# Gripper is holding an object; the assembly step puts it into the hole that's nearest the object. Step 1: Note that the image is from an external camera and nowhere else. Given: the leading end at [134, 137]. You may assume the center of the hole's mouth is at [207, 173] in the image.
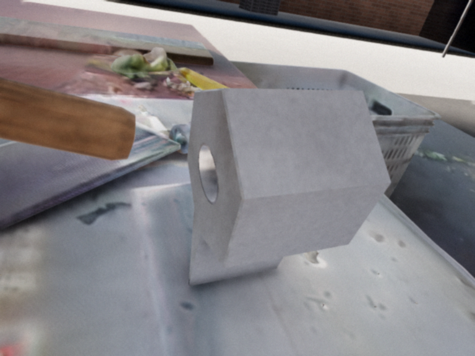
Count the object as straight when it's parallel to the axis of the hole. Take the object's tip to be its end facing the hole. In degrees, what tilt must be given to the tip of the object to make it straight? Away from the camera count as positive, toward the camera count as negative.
-3.3°
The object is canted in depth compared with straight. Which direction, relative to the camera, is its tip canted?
Away from the camera
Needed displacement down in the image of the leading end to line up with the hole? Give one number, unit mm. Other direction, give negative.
13.5
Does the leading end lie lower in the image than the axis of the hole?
no
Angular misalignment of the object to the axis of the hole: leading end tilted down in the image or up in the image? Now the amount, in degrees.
down, 15.1°
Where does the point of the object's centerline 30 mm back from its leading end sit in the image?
[26, 113]
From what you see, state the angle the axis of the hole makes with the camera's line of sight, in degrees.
74.5°
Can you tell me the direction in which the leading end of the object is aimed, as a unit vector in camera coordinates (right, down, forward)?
[0.89, 0.18, 0.41]
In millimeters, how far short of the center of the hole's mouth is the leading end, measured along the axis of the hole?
23.7 mm
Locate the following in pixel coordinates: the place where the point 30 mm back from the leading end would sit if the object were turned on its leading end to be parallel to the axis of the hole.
[26, 141]
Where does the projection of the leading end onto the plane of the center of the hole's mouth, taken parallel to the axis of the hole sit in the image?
[205, 134]
